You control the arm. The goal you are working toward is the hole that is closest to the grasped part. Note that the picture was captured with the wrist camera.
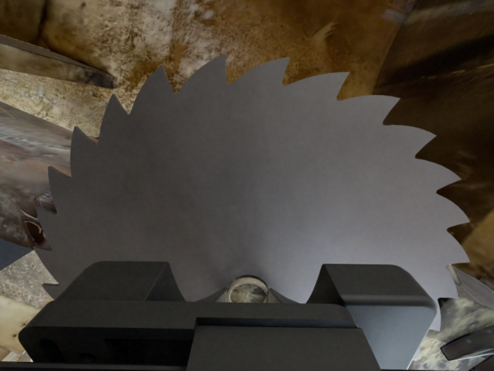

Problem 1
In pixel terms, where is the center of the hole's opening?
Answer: [247, 291]
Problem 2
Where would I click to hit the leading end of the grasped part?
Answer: [247, 294]
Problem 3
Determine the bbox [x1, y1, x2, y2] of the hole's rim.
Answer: [227, 274, 268, 307]
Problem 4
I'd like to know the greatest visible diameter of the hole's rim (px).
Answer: 41 px
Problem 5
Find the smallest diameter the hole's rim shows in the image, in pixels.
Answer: 33 px
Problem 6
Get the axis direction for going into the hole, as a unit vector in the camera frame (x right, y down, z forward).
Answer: [0.01, -0.31, 0.95]
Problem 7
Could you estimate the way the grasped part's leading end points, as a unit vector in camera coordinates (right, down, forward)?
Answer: [0.02, -0.31, 0.95]
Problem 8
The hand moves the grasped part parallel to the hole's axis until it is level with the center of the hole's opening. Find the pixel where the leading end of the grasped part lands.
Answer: [248, 289]
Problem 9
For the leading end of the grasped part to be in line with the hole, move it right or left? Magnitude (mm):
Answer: left, 0.1 mm
